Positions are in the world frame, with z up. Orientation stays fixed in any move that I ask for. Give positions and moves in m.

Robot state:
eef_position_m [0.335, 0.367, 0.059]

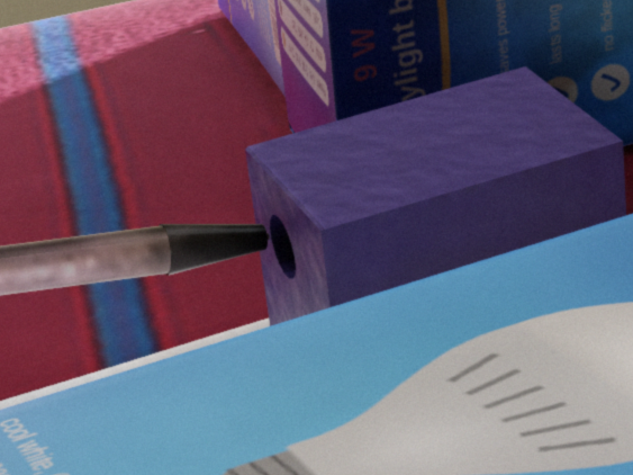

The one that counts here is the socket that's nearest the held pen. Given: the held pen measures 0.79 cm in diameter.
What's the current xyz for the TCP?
[0.335, 0.367, 0.059]
